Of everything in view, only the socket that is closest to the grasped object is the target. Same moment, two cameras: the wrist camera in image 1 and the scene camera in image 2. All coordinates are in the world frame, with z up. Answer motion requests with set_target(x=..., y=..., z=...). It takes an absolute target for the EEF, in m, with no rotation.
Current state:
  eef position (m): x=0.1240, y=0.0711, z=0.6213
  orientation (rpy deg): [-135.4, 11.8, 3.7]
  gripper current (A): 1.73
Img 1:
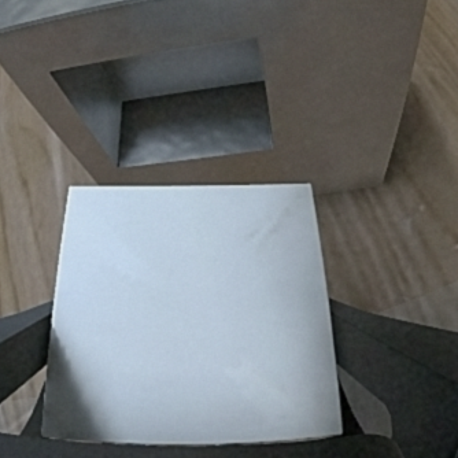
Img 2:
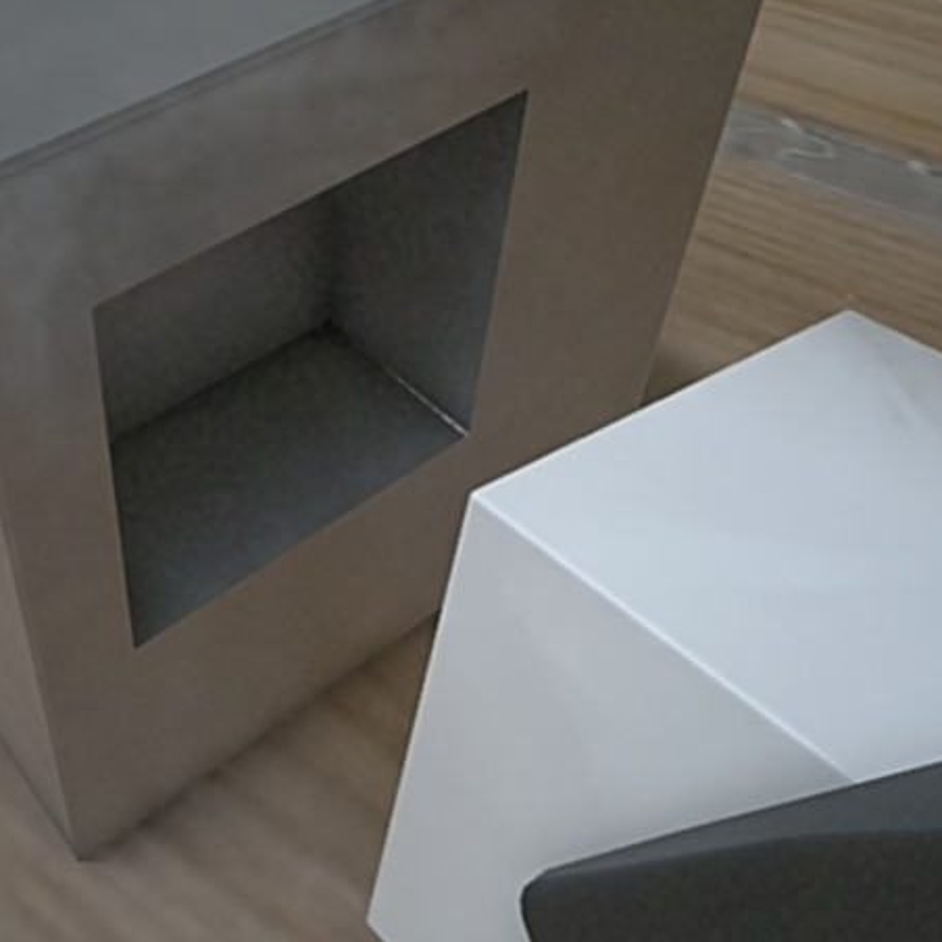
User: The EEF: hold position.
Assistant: set_target(x=0.1240, y=0.0711, z=0.6213)
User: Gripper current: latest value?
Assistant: 1.73 A
